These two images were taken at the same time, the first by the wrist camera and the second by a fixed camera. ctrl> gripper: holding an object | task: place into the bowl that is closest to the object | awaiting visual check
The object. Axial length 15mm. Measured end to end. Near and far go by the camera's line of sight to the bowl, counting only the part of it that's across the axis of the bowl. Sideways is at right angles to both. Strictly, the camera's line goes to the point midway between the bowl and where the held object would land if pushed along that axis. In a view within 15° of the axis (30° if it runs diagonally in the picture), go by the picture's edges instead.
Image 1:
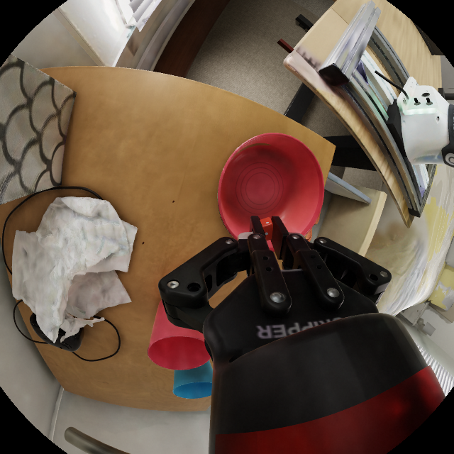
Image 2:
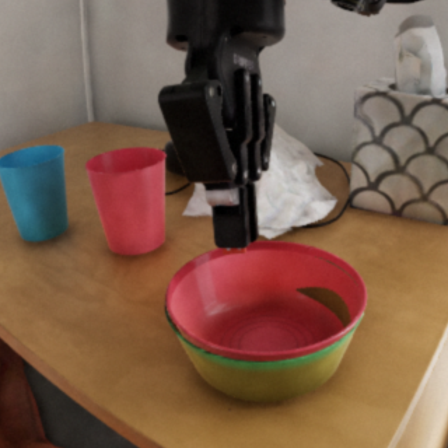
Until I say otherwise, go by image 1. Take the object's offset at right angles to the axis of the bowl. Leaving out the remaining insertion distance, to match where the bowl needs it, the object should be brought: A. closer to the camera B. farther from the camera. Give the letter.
B
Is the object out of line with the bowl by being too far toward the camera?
Yes
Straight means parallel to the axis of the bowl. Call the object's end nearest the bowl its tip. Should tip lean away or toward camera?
toward
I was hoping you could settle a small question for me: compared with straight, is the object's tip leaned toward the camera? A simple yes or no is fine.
No
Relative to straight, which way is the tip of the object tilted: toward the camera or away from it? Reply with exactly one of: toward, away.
away
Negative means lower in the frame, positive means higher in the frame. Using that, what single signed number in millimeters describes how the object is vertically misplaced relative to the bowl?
-33 mm
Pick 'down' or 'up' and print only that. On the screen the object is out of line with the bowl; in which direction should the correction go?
up
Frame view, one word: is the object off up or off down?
down
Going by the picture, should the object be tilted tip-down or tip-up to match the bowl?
tip-down
